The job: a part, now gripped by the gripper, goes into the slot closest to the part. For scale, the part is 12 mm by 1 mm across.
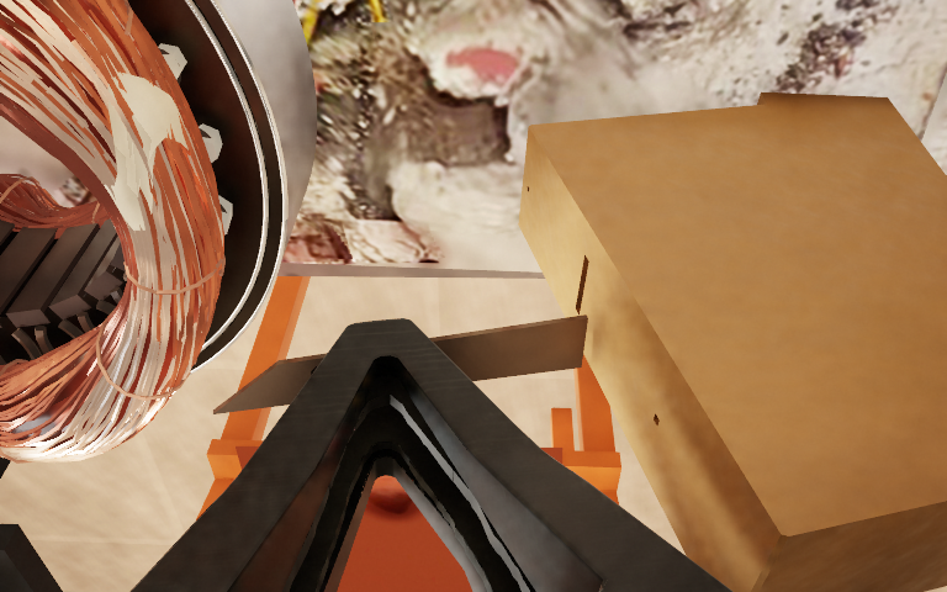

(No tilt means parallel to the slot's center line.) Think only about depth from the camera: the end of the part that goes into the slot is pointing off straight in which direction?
Toward the camera
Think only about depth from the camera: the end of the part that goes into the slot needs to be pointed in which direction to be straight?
Away from the camera
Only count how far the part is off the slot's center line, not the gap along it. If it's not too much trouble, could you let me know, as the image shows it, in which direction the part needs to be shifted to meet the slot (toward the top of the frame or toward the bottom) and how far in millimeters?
Toward the top of the frame, 10 mm
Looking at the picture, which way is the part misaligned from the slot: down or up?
Down
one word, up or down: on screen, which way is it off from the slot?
down
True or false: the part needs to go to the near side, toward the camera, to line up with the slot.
False
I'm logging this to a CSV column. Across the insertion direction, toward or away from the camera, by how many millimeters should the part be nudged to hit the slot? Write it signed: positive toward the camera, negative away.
-3
